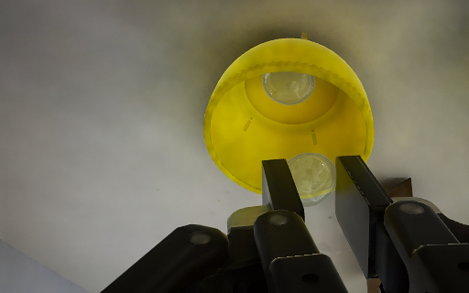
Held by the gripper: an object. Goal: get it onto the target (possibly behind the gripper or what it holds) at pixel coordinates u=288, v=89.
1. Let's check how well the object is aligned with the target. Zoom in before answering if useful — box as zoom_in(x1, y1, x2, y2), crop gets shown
zoom_in(220, 20, 430, 230)
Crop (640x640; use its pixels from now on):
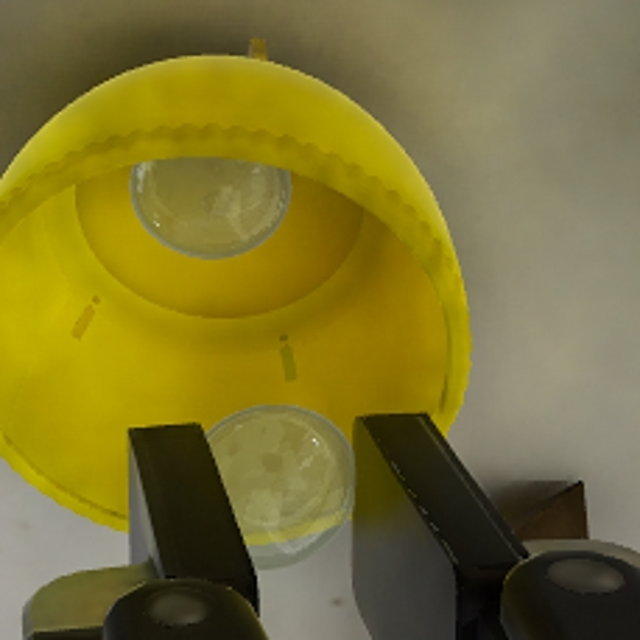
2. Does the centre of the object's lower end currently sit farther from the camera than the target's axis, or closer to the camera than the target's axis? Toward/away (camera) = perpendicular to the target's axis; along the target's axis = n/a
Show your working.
Leading end at (263, 473), target at (207, 210)
Gap along the axis ≈ 39.7 mm
Pushed straight on, it lands at (272, 259)
Its miss has a component of 45.2 px farther from the camera
Scale that way ≈ 6.82 px/mm
Offset = 45.2 / 6.82 = 6.6 mm
Answer: farther
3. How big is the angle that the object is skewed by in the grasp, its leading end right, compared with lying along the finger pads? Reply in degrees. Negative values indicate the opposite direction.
0
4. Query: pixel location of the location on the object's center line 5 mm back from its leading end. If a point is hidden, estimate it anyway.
(272, 502)
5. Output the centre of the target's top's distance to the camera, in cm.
20.4 cm
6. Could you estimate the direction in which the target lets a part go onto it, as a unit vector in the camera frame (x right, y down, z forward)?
[0.13, -0.63, 0.77]
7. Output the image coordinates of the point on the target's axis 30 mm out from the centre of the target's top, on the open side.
(192, 362)
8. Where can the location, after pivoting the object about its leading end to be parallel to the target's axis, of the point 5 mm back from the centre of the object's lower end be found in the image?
(262, 505)
